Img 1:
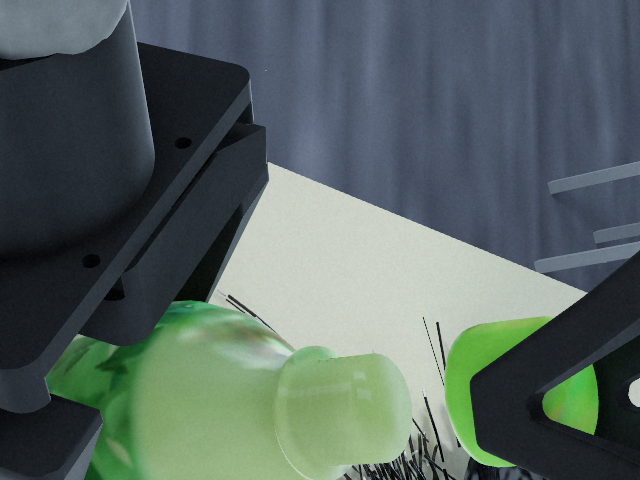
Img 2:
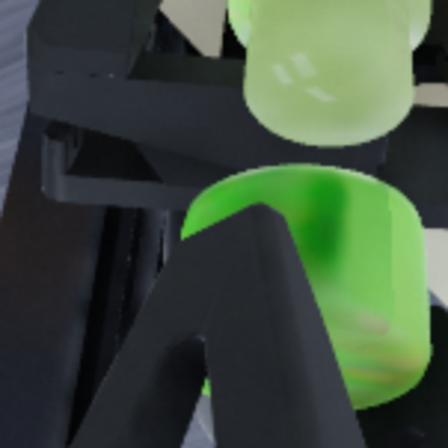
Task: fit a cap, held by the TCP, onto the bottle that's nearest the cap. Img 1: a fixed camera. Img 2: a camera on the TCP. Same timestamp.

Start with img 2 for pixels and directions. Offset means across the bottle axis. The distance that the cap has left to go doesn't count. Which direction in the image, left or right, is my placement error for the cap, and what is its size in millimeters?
Left, 3.0 mm

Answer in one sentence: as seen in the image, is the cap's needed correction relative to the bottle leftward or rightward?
Its needed correction is rightward.

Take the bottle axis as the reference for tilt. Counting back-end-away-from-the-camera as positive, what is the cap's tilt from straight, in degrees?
1.6 degrees

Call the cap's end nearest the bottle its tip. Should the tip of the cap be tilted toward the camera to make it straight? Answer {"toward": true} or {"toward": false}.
{"toward": false}

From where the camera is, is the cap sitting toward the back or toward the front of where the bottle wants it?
front
